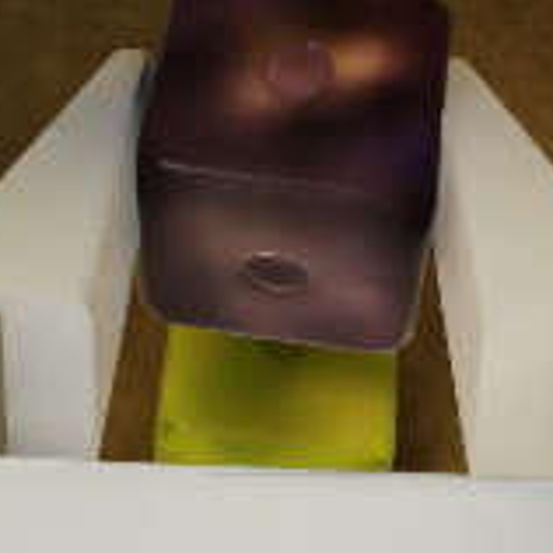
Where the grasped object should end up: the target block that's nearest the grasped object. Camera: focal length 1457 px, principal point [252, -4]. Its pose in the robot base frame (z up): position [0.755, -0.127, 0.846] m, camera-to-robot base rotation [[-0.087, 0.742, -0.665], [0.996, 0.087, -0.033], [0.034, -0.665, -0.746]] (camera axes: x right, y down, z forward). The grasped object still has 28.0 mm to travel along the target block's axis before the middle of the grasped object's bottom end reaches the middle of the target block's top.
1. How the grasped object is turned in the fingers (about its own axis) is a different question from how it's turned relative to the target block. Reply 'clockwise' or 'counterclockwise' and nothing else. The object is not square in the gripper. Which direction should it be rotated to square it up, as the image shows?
counterclockwise
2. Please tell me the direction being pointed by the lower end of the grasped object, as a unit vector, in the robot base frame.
[0.01, 0.02, -1.00]
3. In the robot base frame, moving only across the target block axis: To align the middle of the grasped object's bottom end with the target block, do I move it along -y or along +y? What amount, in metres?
+y, 0.0003 m
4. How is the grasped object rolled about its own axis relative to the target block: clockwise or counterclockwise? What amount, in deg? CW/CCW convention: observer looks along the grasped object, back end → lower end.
clockwise, 4°
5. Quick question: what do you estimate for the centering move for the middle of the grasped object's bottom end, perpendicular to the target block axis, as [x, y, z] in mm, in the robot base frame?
[0.2, 0.3, 0.0]
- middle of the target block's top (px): [281, 334]
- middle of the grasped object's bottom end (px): [289, 233]
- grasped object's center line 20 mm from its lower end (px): [295, 147]
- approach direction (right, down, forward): [-0.03, 0.66, 0.75]
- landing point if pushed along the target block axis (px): [279, 333]
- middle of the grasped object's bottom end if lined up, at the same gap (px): [291, 234]
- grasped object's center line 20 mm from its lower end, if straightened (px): [298, 148]
